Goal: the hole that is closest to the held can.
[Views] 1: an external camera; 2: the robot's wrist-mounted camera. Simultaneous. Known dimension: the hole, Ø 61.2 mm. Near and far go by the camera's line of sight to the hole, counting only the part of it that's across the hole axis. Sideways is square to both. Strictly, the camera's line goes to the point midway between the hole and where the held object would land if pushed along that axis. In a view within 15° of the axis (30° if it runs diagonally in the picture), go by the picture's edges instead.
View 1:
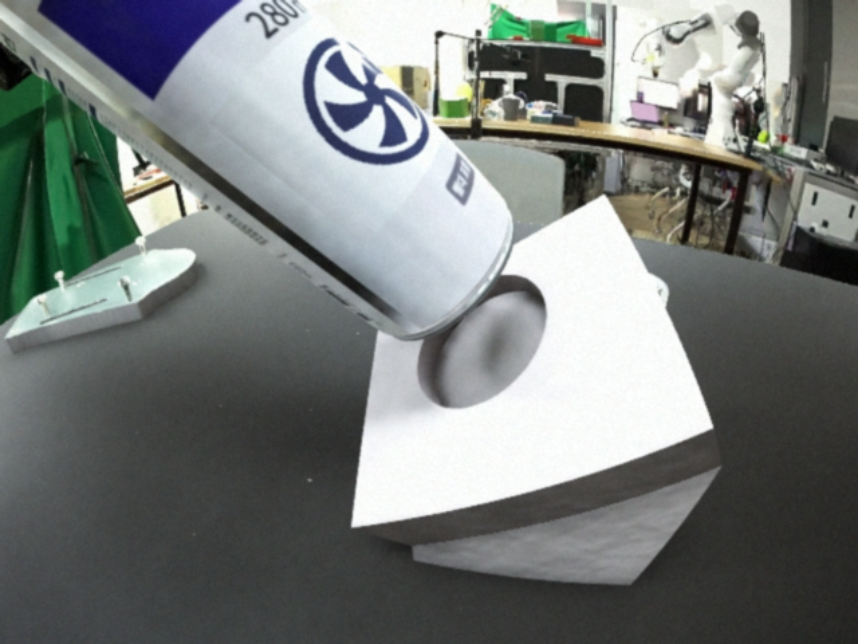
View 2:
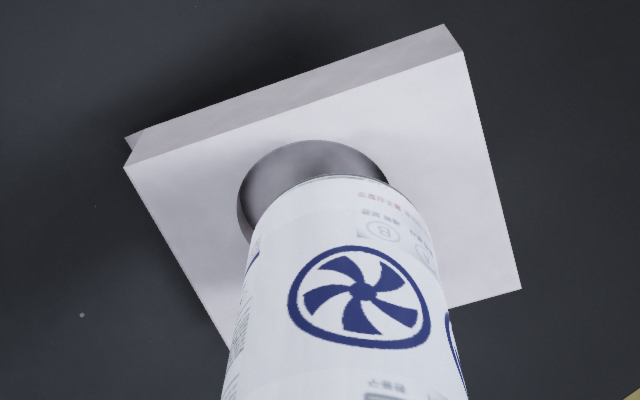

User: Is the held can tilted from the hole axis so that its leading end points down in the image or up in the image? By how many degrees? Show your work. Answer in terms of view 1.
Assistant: Leading end at (444, 267)
50 mm back along its center line: (333, 169)
If it were straight, that would be at (337, 164)
The difference has a component of 6.5 px down in the image
At about 3.43 px/mm, that's 6.5 / 3.43 = 1.9 mm
Its rear end leans asin(1.9 / 50) = 2° that way, so its leading end points up in the image
Answer: up, 2°
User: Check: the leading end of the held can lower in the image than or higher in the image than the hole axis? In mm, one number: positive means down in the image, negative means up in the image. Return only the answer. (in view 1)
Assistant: -10.2
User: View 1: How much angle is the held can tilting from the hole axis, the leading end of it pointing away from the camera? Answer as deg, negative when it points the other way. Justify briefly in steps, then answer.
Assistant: If it were straight, the held can would be seen about 60° from end-on
It's seen about 60° from end-on
Its rear end leans 60 - 60 = 0°
Answer: 0
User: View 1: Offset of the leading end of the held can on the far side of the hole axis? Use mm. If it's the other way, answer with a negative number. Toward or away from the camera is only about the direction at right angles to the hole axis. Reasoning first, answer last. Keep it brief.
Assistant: View 1: leading end at (444, 267), hole at (476, 336)
View 2: leading end at (340, 247), hole at (315, 211)
Let g be the gap along the axis, d the offset away from view 1's camera, and s the offset downward in view 1
s ≈ -10.2 mm
In view 1 it looks 23.9 mm out along the axis: 0.77 g + 0.64 d + 0.03 s = 23.9
In view 2 it looks 12.2 mm out along the axis: 0.52 g - 0.56 d + 0.64 s = 12.2
Solving: g = 33.4 mm, d = -2.4 mm
Answer: -2.4
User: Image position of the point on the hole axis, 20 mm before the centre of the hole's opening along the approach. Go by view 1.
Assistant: (445, 308)
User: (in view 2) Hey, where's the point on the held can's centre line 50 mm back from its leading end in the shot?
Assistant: (342, 355)
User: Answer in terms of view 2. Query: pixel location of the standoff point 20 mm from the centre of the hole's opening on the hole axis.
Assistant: (315, 240)
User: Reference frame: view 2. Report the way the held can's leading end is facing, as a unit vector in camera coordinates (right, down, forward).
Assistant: [0.02, -0.52, 0.85]
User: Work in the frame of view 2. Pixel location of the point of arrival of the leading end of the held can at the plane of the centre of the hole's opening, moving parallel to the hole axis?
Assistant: (337, 197)
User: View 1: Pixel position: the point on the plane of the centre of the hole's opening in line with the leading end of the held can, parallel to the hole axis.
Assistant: (497, 320)
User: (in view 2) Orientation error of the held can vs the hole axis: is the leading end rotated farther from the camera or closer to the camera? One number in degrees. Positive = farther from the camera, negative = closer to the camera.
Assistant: -1
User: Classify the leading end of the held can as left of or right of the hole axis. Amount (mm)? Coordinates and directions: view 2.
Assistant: right, 8.8 mm
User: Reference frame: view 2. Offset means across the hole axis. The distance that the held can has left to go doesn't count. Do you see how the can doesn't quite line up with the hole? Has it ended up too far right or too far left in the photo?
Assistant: It's ended up too far right.
